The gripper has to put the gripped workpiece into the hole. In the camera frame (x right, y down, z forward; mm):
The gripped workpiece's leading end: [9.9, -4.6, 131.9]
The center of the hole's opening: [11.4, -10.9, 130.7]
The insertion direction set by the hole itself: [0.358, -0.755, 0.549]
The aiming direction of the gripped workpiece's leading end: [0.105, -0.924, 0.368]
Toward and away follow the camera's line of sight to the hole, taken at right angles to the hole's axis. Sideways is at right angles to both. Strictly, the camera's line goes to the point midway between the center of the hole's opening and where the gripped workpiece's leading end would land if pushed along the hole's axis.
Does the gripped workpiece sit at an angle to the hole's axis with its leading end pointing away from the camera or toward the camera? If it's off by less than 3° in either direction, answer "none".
Toward
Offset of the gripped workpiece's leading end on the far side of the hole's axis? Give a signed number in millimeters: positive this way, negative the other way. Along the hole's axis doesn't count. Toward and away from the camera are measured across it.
4.5
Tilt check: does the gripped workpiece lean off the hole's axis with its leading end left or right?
Left
